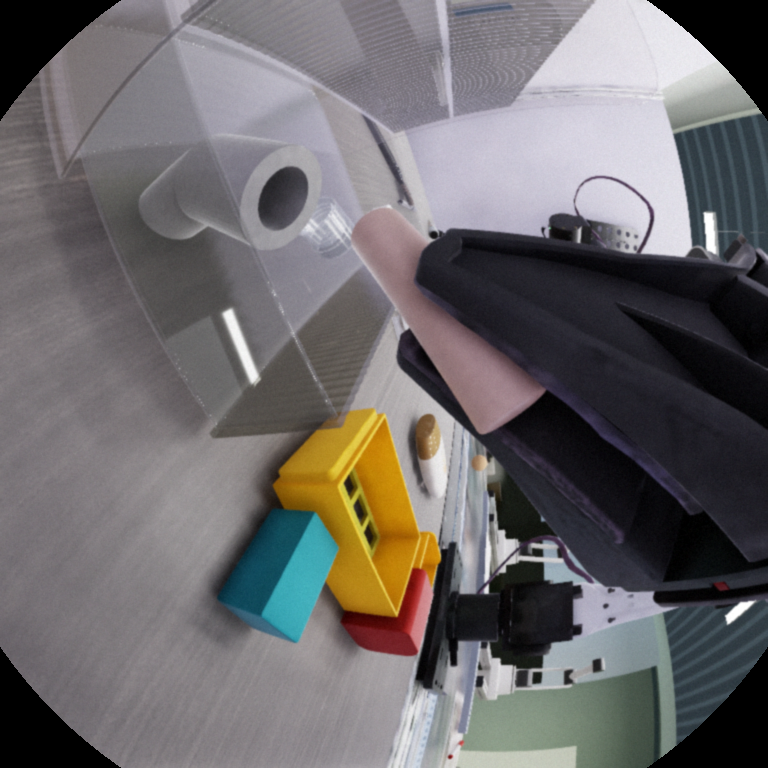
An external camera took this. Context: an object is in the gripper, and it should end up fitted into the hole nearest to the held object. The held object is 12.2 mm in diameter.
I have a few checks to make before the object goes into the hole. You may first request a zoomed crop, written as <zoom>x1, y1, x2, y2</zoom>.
<zoom>210, 120, 580, 490</zoom>
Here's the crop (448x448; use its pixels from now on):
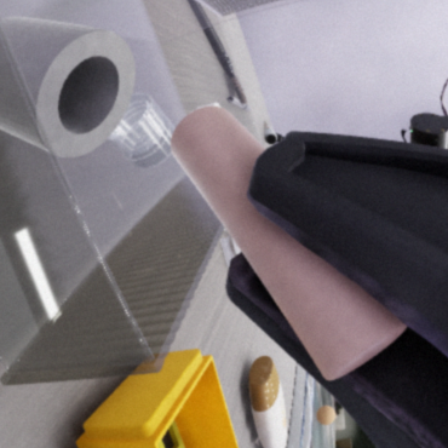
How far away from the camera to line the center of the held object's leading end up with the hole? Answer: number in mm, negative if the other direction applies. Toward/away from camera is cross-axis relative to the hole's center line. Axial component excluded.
0.0
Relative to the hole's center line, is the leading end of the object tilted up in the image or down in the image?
up
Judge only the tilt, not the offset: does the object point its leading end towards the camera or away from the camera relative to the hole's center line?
away
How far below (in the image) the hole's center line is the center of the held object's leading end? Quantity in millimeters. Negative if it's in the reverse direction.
-0.5
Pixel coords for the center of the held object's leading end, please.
(203, 136)
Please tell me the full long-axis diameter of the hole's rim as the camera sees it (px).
83 px
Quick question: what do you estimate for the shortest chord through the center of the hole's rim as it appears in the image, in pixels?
54 px
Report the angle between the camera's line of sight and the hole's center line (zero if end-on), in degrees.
48 deg
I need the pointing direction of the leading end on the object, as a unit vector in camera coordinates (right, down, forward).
[-0.46, -0.80, 0.39]
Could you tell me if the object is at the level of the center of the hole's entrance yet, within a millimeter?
no
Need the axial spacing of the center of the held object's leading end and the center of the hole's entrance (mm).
27.0 mm
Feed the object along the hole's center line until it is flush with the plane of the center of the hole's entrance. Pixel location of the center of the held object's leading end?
(91, 93)
